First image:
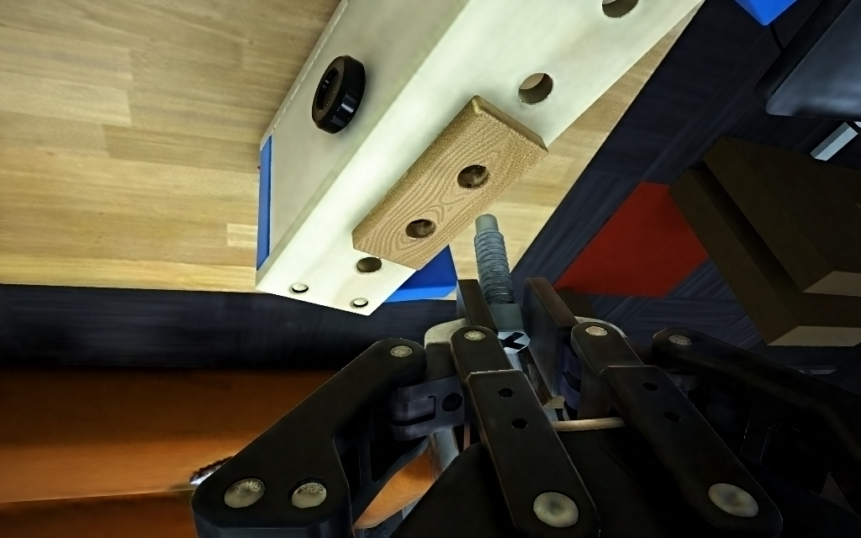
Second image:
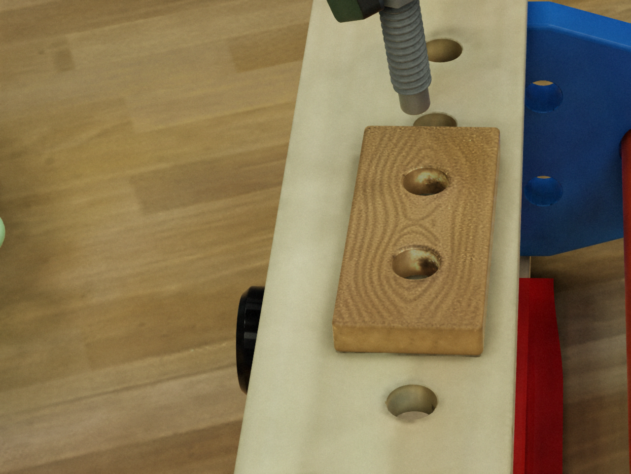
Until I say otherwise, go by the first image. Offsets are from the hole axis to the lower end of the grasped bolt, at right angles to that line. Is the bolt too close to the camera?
Yes.
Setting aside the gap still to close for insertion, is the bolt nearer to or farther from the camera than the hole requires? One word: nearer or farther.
nearer
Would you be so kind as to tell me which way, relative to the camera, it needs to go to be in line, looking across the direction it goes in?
Away from the camera
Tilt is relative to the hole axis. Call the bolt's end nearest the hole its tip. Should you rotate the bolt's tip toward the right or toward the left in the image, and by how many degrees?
Toward the left, 7°
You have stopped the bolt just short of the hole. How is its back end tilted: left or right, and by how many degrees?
Left, 7°
